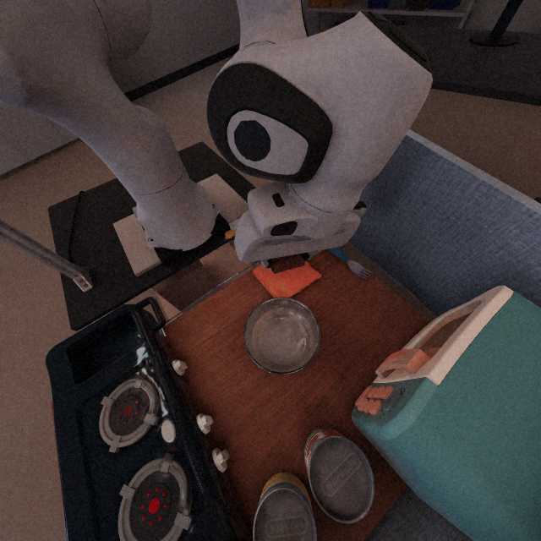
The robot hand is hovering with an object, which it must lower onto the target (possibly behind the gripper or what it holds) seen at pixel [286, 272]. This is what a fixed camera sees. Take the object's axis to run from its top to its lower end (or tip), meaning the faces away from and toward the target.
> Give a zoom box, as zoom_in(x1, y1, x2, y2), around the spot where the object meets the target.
zoom_in(200, 230, 320, 350)
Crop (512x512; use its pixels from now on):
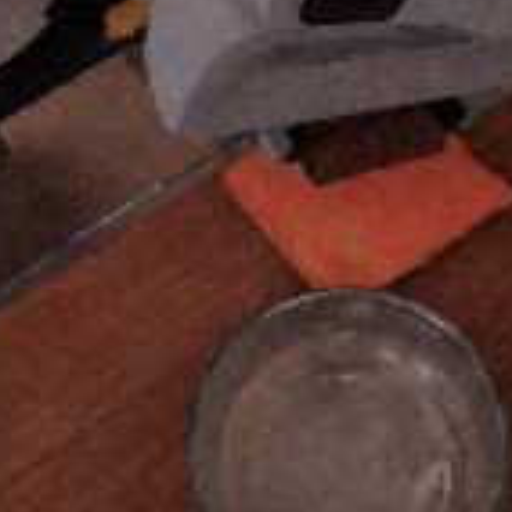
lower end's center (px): [364, 140]
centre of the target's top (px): [365, 180]
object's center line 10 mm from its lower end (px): [369, 126]
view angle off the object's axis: 43 degrees
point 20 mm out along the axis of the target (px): [365, 158]
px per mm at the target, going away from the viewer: 1.8
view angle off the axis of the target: 31 degrees
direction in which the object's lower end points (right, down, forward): [-0.17, 0.61, 0.77]

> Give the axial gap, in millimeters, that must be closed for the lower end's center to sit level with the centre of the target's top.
Can't tell exactly from this far: roughly 21 to 65 mm. A closer look would settle it.
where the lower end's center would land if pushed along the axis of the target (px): [365, 184]
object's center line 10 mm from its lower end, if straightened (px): [364, 128]

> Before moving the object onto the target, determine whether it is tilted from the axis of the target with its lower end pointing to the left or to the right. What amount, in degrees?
14 degrees left

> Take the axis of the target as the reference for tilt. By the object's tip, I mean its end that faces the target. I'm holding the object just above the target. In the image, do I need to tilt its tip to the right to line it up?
Yes

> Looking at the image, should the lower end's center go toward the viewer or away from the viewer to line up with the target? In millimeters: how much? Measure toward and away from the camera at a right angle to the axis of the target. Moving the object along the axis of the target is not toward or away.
2.3 mm away

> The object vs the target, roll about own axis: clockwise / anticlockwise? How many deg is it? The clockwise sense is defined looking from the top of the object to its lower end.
12 degrees clockwise

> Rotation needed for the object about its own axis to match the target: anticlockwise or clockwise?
anticlockwise

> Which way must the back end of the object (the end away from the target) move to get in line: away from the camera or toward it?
Toward it

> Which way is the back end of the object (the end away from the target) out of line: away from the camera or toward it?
Away from the camera
